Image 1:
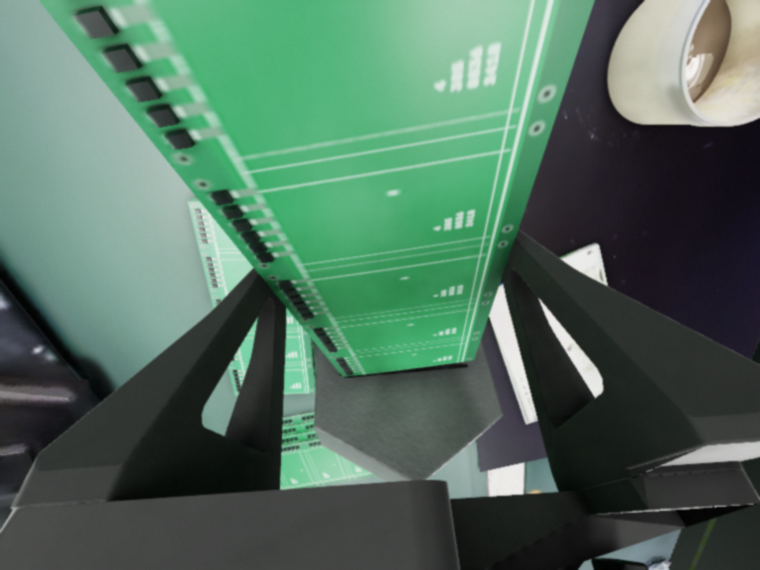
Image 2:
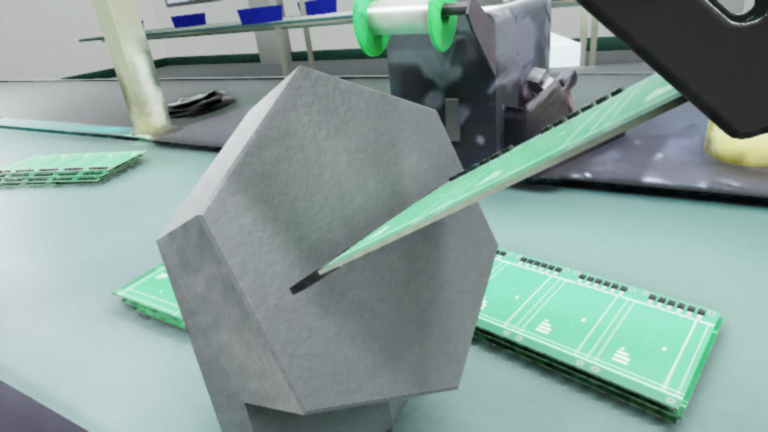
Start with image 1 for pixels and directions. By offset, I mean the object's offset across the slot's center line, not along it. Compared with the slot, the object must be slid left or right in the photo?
Left
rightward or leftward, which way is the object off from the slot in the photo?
rightward
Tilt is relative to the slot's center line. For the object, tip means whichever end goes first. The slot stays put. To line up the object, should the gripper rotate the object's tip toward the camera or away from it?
Rotate the tip 8.7° toward the camera.
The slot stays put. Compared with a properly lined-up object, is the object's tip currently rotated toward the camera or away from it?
The tip is rotated 8.7° away from the camera.
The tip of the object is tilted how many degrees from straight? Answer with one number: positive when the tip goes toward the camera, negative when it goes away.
-8.7°
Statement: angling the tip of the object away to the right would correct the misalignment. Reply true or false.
false
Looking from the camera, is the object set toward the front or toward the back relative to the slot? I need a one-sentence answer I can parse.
It is set toward the front.
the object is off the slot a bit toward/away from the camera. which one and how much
toward, 3.3 mm
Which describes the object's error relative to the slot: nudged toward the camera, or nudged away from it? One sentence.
It's nudged toward the camera.
